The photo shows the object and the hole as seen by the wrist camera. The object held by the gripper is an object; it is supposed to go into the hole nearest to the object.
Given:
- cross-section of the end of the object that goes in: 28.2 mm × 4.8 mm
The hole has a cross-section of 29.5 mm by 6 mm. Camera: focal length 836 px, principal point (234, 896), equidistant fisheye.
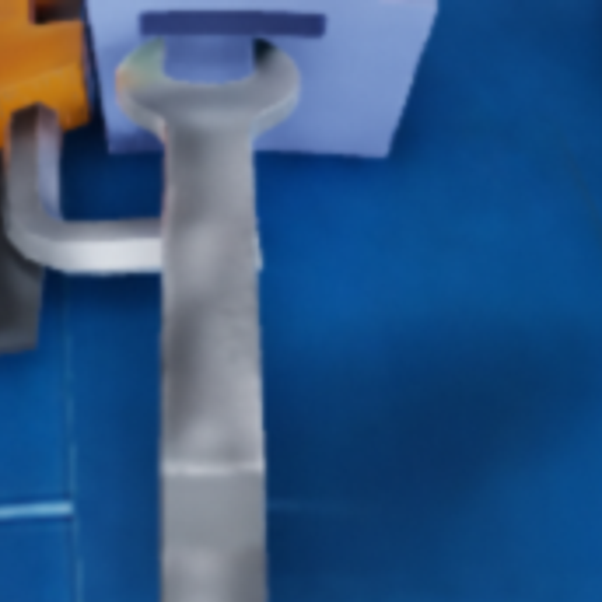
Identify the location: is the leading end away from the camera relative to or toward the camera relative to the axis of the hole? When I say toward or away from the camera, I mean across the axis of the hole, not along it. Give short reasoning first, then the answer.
Leading end at (207, 44), hole at (232, 22)
Gap along the axis ≈ 0.3 mm
Pushed straight in, it lands at (207, 43)
Its miss has a component of 20.1 px away from the camera
Scale that way ≈ 3.97 px/mm
Offset = 20.1 / 3.97 = 5.1 mm
Final answer: away
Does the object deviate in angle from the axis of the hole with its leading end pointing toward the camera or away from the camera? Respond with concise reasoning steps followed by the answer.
Leading end at (207, 44)
50 mm back along its center line: (208, 238)
If it were straight, that would be at (211, 264)
The difference has a component of 24.2 px toward the camera
At about 3.75 px/mm, that's 24.2 / 3.75 = 6.5 mm
Its rear end leans asin(6.5 / 50) = 7° that way, so its leading end points away from the camera
Final answer: away
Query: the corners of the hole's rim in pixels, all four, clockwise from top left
(136, 12), (328, 14), (323, 38), (138, 36)
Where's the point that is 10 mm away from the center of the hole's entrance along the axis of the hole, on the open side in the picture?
(233, 58)
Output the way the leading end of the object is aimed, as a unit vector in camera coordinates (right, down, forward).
[-0.02, -1.00, -0.05]
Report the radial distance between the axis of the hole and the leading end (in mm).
6.4 mm
